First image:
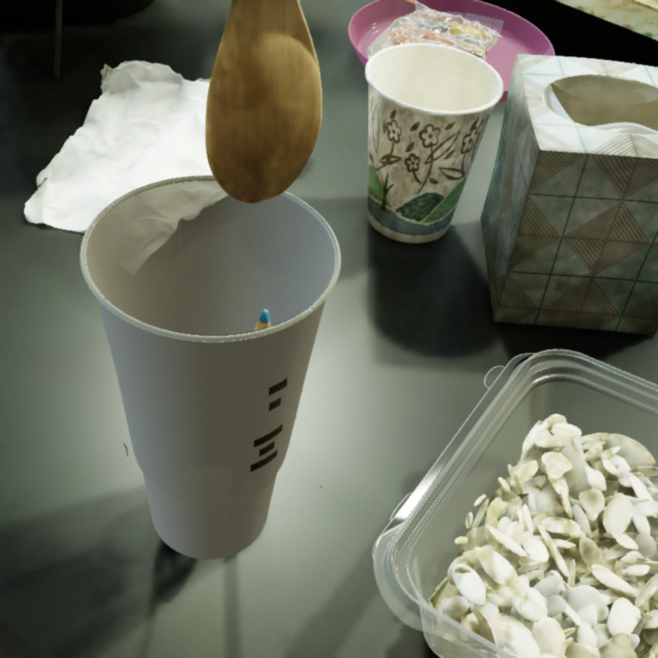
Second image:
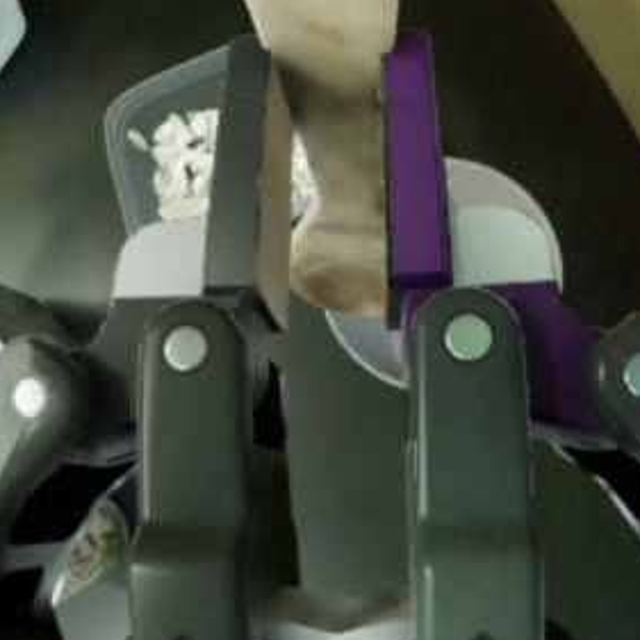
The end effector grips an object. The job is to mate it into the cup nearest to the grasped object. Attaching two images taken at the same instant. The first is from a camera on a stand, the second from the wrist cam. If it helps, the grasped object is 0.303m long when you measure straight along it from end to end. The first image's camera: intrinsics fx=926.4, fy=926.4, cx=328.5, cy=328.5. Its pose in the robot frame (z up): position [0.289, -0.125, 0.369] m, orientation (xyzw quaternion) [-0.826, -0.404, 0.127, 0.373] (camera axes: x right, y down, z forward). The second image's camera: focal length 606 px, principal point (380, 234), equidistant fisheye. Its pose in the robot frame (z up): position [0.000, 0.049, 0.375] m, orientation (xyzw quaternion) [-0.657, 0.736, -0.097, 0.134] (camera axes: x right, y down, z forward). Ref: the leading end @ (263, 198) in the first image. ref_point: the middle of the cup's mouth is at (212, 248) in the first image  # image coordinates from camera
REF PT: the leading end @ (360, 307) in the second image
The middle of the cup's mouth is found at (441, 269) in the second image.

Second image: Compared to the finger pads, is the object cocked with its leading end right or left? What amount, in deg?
left, 1°
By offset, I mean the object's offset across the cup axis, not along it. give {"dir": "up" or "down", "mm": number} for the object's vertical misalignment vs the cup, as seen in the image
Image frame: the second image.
{"dir": "down", "mm": 15.5}
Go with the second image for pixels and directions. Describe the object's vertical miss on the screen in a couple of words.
Too far down
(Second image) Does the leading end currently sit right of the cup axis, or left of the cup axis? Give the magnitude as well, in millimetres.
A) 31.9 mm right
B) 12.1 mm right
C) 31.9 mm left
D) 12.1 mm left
C
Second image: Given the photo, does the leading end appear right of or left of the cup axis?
left
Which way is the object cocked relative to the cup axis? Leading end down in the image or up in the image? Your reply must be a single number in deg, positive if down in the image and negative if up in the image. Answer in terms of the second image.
-1
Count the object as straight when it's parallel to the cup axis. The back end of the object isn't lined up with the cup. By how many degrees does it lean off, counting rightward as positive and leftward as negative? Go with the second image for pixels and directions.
+4°
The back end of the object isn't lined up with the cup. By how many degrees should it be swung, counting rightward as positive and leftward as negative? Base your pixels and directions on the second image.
-4°
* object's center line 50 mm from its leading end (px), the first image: (259, 88)
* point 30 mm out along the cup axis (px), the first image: (213, 183)
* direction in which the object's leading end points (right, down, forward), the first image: [-0.03, 0.70, 0.71]
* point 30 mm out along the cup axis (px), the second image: (443, 246)
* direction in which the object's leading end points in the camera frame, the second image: [0.00, 0.31, 0.95]
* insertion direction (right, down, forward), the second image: [0.07, 0.32, 0.95]
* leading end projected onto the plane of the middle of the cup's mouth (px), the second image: (361, 309)
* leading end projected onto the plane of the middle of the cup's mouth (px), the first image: (262, 203)
